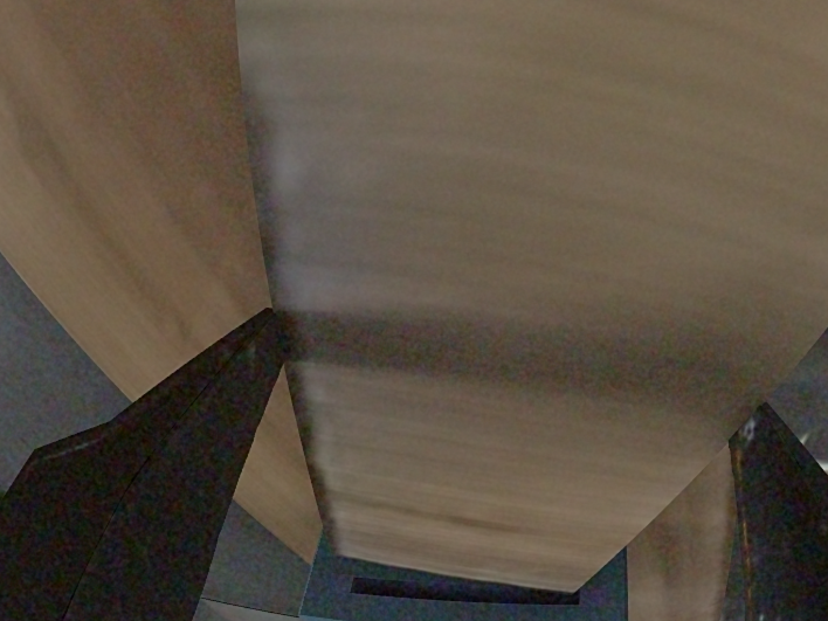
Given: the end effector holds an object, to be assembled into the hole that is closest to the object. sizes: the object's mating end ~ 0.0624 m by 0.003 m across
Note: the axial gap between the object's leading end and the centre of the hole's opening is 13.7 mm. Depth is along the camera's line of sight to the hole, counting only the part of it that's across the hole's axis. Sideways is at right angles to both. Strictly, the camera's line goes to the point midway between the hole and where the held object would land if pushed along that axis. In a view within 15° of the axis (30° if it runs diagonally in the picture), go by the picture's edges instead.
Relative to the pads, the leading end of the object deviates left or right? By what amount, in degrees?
1° left
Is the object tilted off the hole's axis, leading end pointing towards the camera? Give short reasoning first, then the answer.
Leading end at (453, 572)
50 mm back along its center line: (487, 484)
If it were straight, that would be at (399, 455)
The difference has a component of 53.0 px towards the camera
At about 4.57 px/mm, that's 53.0 / 4.57 = 11.6 mm
Its back end leans asin(11.6 / 50) = 13° that way, so its leading end points away from the camera
Final answer: No
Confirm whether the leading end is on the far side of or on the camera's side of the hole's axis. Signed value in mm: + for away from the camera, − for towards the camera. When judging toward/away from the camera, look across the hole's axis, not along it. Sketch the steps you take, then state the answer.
Leading end at (453, 572), hole at (460, 592)
Gap along the axis ≈ 13.7 mm
Pushed straight in, it lands at (462, 592)
Its miss has a component of 0.9 px towards the camera
Scale that way ≈ 3.28 px/mm
Offset = 0.9 / 3.28 = 0.3 mm
Final answer: -0.3
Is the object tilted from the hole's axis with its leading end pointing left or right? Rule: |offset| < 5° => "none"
Left
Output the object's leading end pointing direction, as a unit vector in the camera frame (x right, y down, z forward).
[-0.14, 0.57, 0.81]
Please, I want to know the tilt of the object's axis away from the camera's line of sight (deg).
19
